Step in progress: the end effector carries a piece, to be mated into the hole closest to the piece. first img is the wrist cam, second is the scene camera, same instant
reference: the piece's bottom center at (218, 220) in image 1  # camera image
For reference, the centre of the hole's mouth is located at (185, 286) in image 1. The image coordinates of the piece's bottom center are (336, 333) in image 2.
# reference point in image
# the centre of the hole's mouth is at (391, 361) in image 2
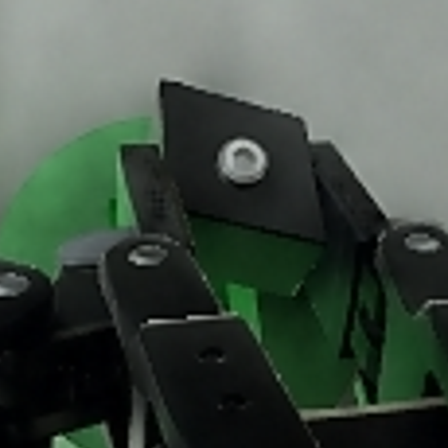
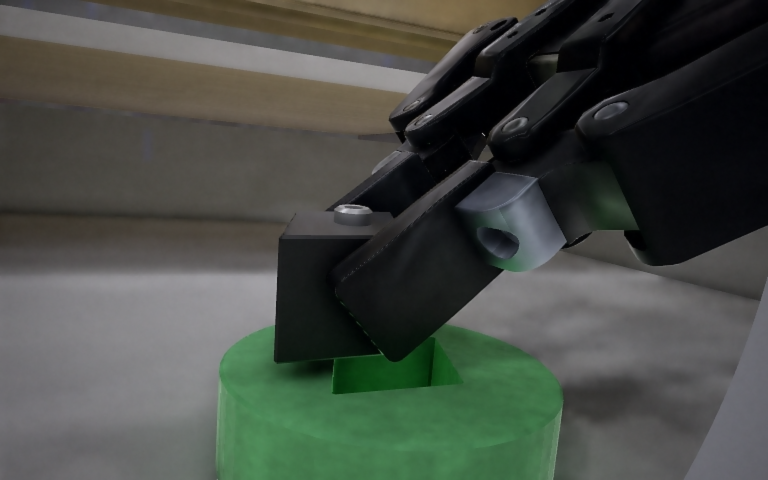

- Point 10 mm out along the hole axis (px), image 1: (198, 268)
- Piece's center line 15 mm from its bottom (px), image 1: (232, 184)
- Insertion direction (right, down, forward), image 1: [-0.08, 0.52, 0.85]
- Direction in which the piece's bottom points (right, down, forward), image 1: [0.00, 0.54, 0.84]
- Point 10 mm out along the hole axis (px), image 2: (395, 316)
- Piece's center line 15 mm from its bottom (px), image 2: (340, 267)
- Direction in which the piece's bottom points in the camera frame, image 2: [-0.08, 0.97, 0.22]
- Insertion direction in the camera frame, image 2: [-0.08, 0.99, 0.14]
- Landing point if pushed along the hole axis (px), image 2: (334, 354)
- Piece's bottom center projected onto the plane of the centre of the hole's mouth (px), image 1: (211, 230)
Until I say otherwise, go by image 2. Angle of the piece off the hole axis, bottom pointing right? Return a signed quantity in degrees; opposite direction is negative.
0
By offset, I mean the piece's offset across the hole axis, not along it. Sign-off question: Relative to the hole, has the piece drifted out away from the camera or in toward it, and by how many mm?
Out away from the camera, 1.4 mm
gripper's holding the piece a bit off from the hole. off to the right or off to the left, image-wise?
to the left
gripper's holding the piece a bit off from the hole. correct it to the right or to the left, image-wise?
to the right
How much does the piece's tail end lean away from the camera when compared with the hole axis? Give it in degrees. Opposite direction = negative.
-5
